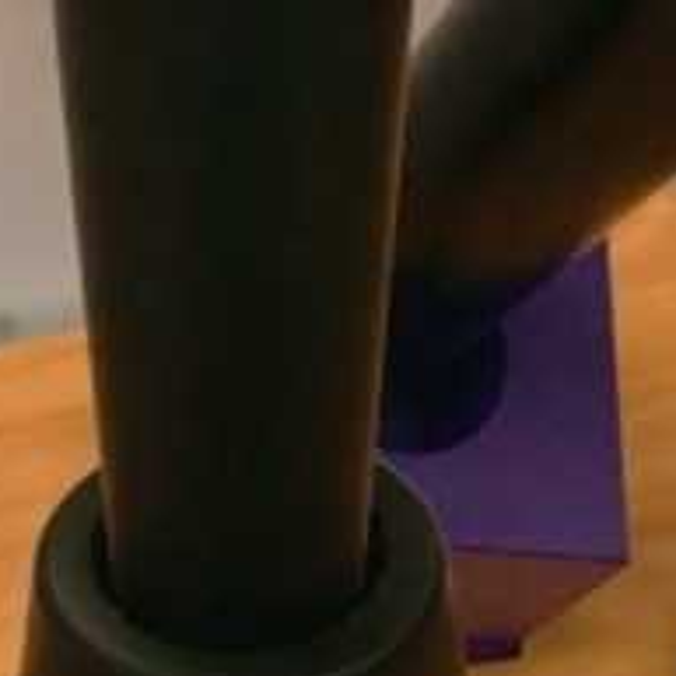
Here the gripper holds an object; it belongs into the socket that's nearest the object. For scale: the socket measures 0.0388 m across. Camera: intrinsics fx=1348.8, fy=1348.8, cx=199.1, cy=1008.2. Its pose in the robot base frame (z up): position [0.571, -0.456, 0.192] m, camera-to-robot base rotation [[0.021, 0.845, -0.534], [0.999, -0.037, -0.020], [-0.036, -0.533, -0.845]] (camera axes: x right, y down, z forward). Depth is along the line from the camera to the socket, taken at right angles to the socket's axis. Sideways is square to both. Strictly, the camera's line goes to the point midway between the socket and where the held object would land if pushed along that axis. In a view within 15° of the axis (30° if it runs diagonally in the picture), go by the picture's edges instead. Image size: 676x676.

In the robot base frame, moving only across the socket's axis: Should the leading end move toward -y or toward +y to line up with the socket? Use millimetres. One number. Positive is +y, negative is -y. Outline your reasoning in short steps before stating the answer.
Move to the right ≈ 7.8 mm, along [0.40, 0.78, -0.48]
Move away from the viewer ≈ -4.6 mm, along [-0.80, 0.55, 0.23]
y: 7.8 × 0.78 + -4.6 × 0.55 = 3.6 mm
Answer: 3.6
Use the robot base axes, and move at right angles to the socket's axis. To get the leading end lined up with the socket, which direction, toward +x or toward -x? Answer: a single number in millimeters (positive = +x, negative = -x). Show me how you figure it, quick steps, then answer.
Move to the right ≈ 7.8 mm, along [0.40, 0.78, -0.48]
Move away from the viewer ≈ -4.6 mm, along [-0.80, 0.55, 0.23]
x: 7.8 × 0.4 + -4.6 × -0.8 = 6.8 mm
Answer: 6.8
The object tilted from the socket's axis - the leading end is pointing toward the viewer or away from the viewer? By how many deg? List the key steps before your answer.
Leading end at (398, 256)
30 mm back along its center line: (508, 143)
If it were straight, that would be at (489, 118)
The difference has a component of 4.7 px toward the viewer
At about 6.09 px/mm, that's 4.7 / 6.09 = 0.8 mm
Its tail end leans asin(0.8 / 30) = 2° that way, so its leading end points away from the viewer
Answer: Away, 2 degrees
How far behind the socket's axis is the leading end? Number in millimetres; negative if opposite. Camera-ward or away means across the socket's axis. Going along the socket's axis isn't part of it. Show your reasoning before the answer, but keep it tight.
Leading end at (398, 256), socket at (400, 340)
Gap along the axis ≈ 8.7 mm
Pushed straight in, it lands at (377, 289)
Its miss has a component of 24.4 px away from the viewer
Scale that way ≈ 5.28 px/mm
Offset = 24.4 / 5.28 = 4.6 mm
Answer: 4.6
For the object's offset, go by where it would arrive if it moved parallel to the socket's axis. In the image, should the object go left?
No
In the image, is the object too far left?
Yes
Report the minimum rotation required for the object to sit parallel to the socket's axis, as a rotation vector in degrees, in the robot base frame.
[5, -5, -1]
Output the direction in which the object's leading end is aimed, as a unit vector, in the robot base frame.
[-0.51, -0.38, -0.77]
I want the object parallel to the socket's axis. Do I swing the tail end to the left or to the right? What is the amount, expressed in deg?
Left, 7 degrees
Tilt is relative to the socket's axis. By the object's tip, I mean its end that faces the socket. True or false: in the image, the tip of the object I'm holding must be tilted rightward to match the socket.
True
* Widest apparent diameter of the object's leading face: 237 px
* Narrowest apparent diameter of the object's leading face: 185 px
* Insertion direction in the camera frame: [-0.27, 0.09, 0.96]
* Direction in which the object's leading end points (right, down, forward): [-0.36, -0.01, 0.93]
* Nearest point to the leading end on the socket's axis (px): (422, 309)
